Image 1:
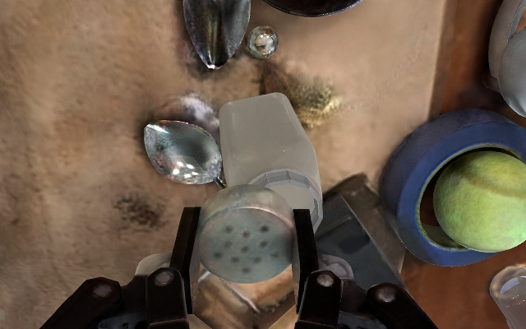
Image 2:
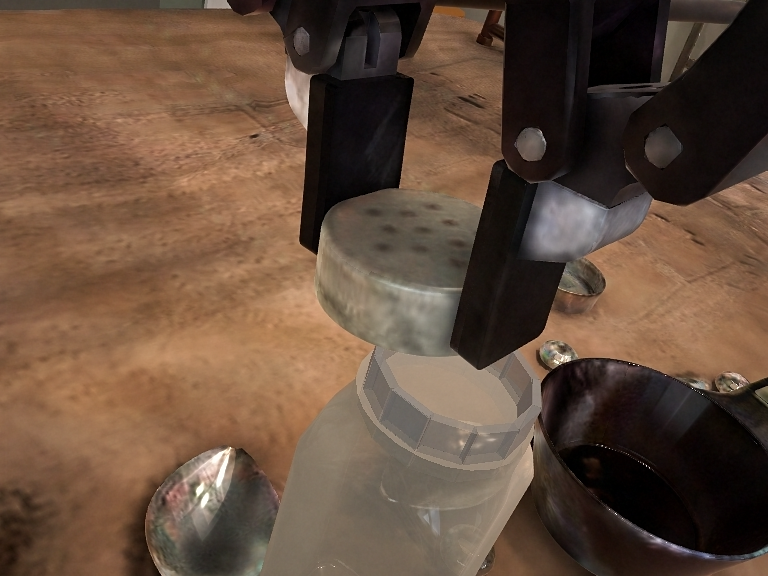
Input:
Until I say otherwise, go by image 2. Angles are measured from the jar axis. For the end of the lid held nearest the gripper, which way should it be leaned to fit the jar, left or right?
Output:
right

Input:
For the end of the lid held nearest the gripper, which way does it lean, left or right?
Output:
left

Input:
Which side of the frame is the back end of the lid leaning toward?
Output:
Left

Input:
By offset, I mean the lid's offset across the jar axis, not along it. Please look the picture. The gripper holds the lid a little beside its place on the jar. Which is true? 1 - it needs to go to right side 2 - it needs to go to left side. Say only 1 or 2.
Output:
1

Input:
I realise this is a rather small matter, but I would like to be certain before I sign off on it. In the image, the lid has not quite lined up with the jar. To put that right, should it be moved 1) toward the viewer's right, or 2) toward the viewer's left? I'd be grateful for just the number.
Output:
1

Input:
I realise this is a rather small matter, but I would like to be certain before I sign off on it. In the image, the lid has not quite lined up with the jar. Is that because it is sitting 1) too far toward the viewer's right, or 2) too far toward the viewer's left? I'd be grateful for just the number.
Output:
2

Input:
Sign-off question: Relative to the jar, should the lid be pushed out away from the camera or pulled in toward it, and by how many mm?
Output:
In toward the camera, 8.9 mm

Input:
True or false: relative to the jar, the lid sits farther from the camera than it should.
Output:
True

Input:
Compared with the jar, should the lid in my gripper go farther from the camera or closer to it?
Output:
It should go closer to the camera.
